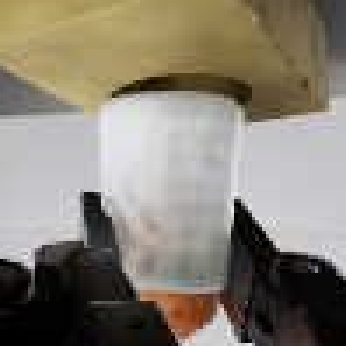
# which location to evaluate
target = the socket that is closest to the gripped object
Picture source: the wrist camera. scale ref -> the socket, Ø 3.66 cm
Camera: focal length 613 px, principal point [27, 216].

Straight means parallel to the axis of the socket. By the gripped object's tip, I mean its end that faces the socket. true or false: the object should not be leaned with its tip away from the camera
false

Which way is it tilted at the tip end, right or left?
right

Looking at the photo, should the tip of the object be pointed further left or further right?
It should be pointed further left.

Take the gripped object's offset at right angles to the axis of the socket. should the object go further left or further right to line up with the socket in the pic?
further right

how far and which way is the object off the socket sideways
2 mm left
